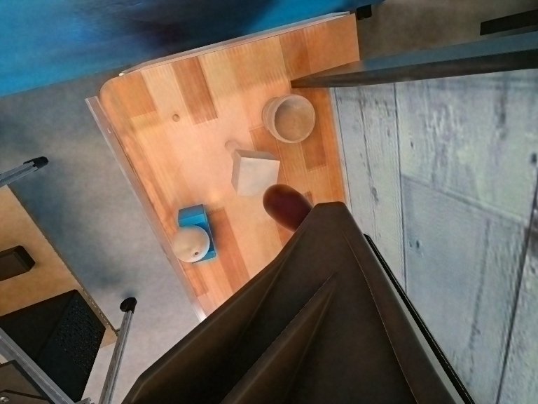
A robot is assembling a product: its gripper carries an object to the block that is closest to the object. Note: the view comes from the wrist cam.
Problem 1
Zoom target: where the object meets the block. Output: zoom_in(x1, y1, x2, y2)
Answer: zoom_in(210, 110, 330, 230)
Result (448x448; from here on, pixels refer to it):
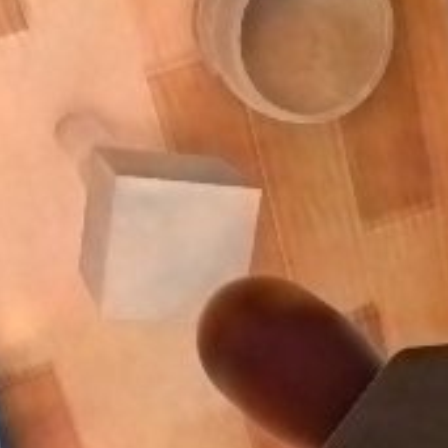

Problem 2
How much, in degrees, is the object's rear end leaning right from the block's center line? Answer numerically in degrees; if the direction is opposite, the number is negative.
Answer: +4

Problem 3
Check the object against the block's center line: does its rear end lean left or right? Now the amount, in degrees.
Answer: Right, 4°

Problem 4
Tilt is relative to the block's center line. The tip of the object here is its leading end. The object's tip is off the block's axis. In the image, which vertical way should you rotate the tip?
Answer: Up

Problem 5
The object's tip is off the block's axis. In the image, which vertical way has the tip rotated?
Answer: Down

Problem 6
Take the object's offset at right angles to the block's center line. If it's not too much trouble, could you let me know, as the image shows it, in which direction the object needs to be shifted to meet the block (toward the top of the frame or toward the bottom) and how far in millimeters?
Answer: Toward the bottom of the frame, 3.2 mm

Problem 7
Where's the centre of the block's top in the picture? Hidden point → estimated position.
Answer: (181, 253)

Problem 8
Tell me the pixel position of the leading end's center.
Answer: (245, 326)

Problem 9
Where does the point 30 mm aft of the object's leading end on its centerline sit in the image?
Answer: (332, 398)

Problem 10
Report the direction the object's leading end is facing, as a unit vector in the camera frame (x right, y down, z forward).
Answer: [-0.33, -0.30, 0.90]

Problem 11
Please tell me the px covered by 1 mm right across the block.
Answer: 5.1

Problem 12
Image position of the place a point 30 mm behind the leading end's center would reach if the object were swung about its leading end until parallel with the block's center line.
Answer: (316, 413)

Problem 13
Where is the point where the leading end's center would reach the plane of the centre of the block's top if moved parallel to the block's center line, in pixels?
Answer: (172, 238)
